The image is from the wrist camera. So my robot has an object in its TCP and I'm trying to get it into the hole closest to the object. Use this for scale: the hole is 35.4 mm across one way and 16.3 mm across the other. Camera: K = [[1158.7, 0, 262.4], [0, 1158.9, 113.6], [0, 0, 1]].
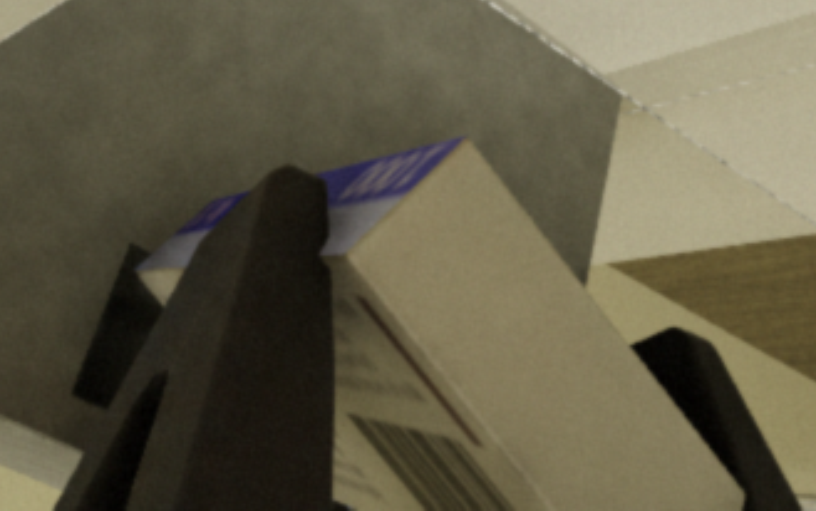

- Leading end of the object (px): (265, 347)
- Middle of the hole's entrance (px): (241, 386)
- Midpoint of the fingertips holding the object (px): (457, 283)
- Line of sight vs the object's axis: 20°
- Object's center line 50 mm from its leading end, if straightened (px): (672, 296)
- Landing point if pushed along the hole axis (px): (242, 350)
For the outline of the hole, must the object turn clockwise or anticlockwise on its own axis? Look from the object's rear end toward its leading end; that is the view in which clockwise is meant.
Anticlockwise
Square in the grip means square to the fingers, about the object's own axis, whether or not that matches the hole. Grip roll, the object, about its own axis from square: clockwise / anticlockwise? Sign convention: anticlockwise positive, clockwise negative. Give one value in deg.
-29
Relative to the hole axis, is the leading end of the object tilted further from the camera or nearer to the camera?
Further
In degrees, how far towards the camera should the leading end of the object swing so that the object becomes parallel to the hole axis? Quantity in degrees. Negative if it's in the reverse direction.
+15
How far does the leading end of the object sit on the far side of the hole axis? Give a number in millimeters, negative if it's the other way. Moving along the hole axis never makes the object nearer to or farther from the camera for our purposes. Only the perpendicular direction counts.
0
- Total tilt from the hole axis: 16°
